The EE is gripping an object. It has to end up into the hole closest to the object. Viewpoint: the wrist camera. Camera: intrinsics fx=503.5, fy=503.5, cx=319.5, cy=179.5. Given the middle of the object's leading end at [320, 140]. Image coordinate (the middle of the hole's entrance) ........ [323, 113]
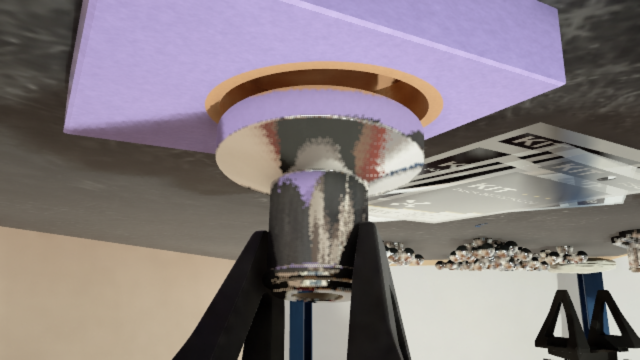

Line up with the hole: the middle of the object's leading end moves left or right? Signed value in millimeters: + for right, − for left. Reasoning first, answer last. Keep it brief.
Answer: Leading end at [320, 140], hole at [323, 113]
Gap along the axis ≈ 7.4 mm
Pushed straight in, it lands at [320, 115]
Its miss has a component of 3.6 px left
Scale that way ≈ 3.57 px/mm
Offset = 3.6 / 3.57 = 1.0 mm
=> 1.0

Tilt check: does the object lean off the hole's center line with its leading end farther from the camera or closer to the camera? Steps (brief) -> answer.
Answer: If it were straight, the object would be seen about 73° from end-on
It's seen about 63° from end-on
Its rear end leans 73 - 63 = 10° closer to the camera, so its leading end points farther from the camera
=> farther

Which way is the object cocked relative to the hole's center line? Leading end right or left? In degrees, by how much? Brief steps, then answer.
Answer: Leading end at [320, 140]
30 mm back along its center line: [318, 245]
If it were straight, that would be at [320, 248]
The difference has a component of 1.8 px left
At about 3.84 px/mm, that's 1.8 / 3.84 = 0.5 mm
Its rear end leans asin(0.5 / 30) = 1° that way, so its leading end points right
=> right, 1°

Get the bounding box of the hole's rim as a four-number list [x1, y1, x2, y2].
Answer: [219, 68, 428, 143]

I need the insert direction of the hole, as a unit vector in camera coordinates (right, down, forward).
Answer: [0.00, -0.97, 0.22]
